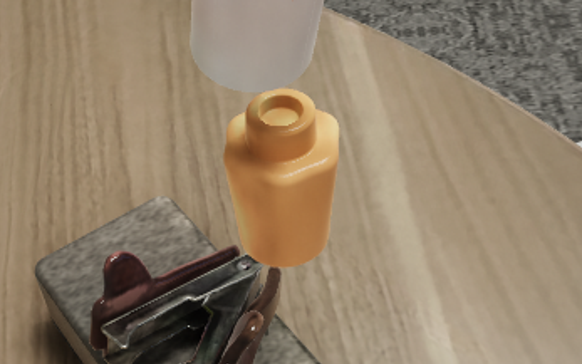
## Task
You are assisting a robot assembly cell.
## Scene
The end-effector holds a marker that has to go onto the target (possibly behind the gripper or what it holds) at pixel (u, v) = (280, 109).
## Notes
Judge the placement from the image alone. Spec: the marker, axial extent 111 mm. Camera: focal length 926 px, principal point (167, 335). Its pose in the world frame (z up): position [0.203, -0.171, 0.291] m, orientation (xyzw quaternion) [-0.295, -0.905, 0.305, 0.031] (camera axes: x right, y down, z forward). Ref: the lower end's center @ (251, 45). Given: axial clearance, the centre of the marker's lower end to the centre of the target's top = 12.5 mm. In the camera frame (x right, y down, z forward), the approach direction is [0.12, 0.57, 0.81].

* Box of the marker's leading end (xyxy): [190, 0, 312, 93]
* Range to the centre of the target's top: 14.7 cm
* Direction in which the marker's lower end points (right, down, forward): [-0.01, 0.44, 0.90]
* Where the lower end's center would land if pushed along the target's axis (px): (255, 112)

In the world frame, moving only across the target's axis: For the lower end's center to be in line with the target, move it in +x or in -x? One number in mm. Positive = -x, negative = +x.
3.2

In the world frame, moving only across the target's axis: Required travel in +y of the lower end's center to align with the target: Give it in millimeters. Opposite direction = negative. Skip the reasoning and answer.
2.0

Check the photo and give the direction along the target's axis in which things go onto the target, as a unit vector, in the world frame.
[0.00, 0.00, -1.00]

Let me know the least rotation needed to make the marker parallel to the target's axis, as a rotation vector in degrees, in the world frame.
[12, 1, 0]

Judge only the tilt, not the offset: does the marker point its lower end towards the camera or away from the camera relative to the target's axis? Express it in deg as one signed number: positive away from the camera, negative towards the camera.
9
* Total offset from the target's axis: 3.8 mm
